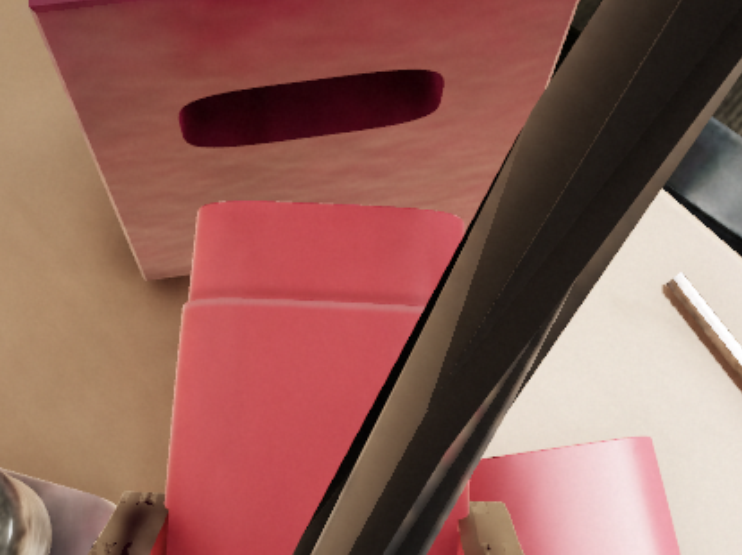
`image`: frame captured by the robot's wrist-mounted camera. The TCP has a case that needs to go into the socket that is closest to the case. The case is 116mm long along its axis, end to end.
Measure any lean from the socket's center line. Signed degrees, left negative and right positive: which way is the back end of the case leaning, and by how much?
-11°

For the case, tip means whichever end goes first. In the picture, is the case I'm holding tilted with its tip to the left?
No

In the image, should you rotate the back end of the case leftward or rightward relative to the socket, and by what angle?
Rightward, 11°
